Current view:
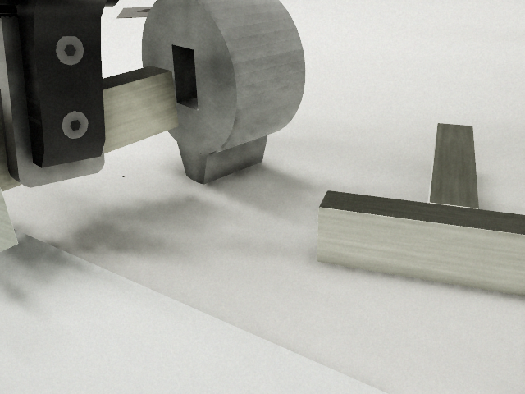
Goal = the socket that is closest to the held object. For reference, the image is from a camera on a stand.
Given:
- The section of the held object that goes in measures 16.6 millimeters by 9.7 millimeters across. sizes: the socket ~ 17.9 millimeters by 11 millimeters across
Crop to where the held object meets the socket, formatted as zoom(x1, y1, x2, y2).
zoom(40, 0, 220, 180)
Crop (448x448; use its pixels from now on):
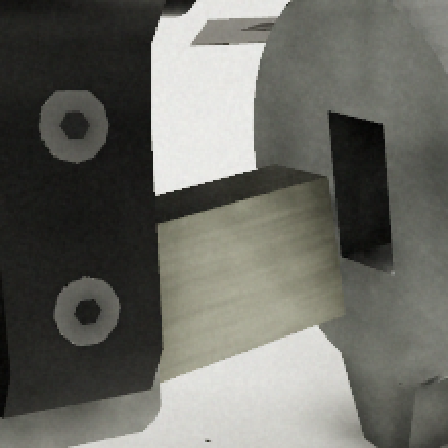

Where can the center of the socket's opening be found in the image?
[361, 193]

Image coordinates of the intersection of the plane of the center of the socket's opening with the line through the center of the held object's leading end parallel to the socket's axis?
[363, 226]

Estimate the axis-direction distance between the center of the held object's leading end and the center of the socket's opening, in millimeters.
7.3 mm

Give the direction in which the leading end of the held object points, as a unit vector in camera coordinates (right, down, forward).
[0.68, -0.38, 0.63]

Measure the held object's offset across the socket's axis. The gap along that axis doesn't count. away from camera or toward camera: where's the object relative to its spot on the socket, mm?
away from camera, 1.3 mm

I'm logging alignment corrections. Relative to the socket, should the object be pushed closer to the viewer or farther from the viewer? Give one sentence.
It should be pushed closer to the viewer.

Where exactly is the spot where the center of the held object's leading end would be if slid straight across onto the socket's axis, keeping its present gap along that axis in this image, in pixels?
[309, 204]

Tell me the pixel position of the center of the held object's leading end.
[312, 239]

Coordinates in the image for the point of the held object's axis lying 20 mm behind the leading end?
[165, 286]

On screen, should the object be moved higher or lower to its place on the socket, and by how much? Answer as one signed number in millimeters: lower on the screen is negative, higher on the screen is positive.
+3.9 mm

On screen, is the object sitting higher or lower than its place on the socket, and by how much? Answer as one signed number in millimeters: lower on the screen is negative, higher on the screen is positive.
-3.9 mm

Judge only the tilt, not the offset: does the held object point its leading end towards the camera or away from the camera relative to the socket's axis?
away

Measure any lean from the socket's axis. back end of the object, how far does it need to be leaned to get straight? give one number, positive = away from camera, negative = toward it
+3.0°

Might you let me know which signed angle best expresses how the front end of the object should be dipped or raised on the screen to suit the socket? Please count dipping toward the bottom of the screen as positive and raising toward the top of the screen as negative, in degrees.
+3.1°

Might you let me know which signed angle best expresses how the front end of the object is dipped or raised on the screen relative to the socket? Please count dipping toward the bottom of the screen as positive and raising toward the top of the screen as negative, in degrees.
-3.1°
